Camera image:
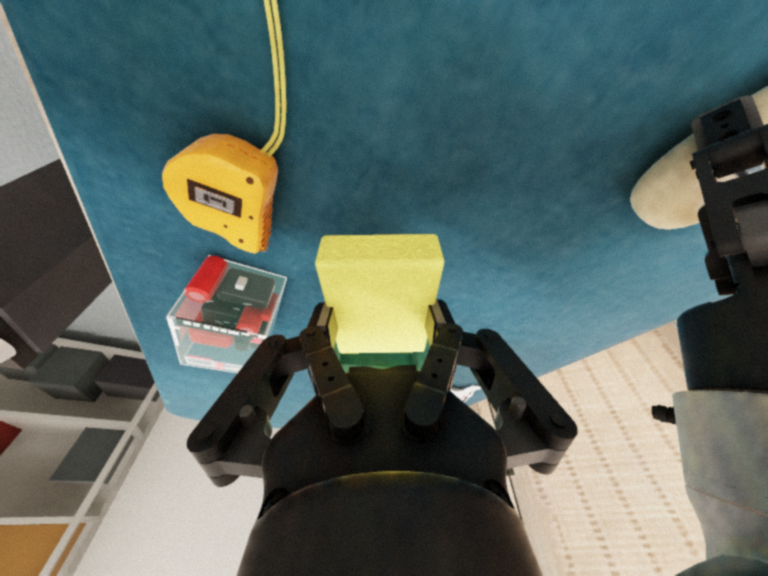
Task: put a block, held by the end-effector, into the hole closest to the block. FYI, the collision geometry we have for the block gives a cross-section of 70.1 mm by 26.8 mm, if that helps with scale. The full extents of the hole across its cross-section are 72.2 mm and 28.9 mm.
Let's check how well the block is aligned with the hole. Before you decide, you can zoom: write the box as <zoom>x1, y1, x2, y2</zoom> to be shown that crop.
<zoom>290, 210, 470, 390</zoom>
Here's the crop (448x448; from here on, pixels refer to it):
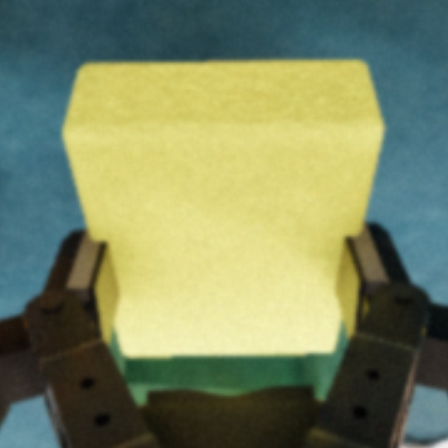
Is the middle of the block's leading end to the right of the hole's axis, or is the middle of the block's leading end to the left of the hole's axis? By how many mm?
1.3 mm left
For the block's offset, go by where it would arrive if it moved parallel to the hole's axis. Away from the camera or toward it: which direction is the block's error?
Toward the camera.
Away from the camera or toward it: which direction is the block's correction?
Away from the camera.
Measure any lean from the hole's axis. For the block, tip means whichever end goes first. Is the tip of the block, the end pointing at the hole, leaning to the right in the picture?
Yes
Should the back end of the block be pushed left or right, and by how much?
Right, 9.6°
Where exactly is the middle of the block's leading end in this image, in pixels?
[228, 322]
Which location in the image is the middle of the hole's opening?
[223, 352]
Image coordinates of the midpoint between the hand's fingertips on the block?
[225, 239]
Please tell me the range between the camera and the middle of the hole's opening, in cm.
24.0 cm
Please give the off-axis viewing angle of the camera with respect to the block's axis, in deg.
31.7
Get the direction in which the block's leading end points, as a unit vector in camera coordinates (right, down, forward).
[0.00, 0.69, 0.73]
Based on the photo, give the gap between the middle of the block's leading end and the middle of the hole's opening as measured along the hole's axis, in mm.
25.0
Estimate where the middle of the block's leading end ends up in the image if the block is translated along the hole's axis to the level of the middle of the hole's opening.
[217, 357]
